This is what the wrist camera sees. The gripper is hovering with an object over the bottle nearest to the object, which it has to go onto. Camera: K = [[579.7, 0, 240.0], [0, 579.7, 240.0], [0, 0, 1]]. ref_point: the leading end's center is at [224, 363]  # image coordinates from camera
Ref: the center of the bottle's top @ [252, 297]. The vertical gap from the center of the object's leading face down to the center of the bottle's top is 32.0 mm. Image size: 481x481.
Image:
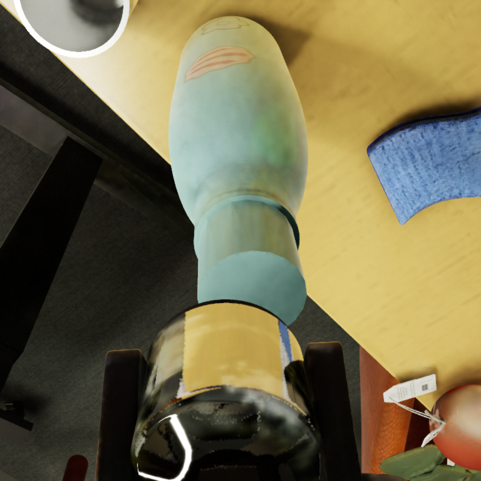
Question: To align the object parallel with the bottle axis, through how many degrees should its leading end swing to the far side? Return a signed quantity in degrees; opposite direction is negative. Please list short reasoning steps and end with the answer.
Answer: If it were straight, the object would be seen about 43° from end-on
It's seen about 37° from end-on
Its rear end leans 43 - 37 = 6° to the near side, so its leading end points to the far side
Answer: -6
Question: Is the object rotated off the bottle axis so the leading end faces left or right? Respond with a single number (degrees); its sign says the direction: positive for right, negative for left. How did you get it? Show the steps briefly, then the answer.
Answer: Leading end at [224, 363]
30 mm back along its center line: [229, 458]
If it were straight, that would be at [226, 470]
The difference has a component of 3.7 px right
At about 5.12 px/mm, that's 3.7 / 5.12 = 0.7 mm
Its rear end leans asin(0.7 / 30) = 1° that way, so its leading end points left
Answer: -1
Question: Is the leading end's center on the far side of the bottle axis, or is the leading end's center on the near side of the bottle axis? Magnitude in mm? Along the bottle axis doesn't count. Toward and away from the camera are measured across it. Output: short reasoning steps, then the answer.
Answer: Leading end at [224, 363], bottle at [252, 297]
Gap along the axis ≈ 32.0 mm
Pushed straight on, it lands at [223, 285]
Its miss has a component of 13.1 px to the near side
Scale that way ≈ 2.79 px/mm
Offset = 13.1 / 2.79 = 4.7 mm
Answer: Near side, 4.7 mm
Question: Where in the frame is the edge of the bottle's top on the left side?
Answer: [197, 300]
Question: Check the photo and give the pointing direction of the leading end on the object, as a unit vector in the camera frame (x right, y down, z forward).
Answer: [-0.06, -0.42, 0.90]
